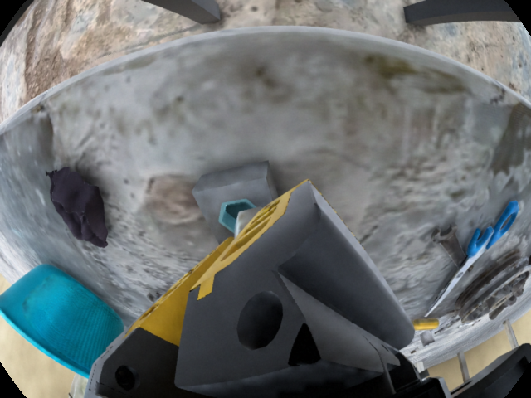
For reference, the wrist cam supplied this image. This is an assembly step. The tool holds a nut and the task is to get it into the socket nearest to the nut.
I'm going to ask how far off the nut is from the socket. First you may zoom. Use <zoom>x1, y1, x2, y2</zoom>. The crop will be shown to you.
<zoom>200, 150, 310, 260</zoom>
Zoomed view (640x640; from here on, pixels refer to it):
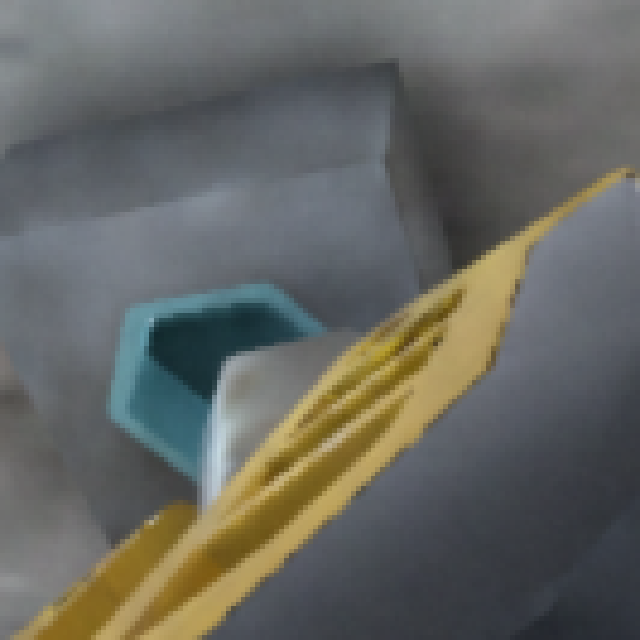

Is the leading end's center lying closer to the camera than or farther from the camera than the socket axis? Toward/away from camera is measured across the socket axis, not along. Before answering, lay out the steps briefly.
Leading end at (316, 423), socket at (237, 395)
Gap along the axis ≈ 5.2 mm
Pushed straight in, it lands at (322, 382)
Its miss has a component of 28.8 px closer to the camera
Scale that way ≈ 8.97 px/mm
Offset = 28.8 / 8.97 = 3.2 mm
Final answer: Closer

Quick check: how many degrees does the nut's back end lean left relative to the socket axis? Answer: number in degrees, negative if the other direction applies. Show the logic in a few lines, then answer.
Leading end at (316, 423)
10 mm back along its center line: (324, 511)
If it were straight, that would be at (304, 511)
The difference has a component of 20.5 px right
At about 13.41 px/mm, that's 20.5 / 13.41 = 1.5 mm
Its back end leans asin(1.5 / 10) = 9° that way, so its leading end points left
Final answer: -9
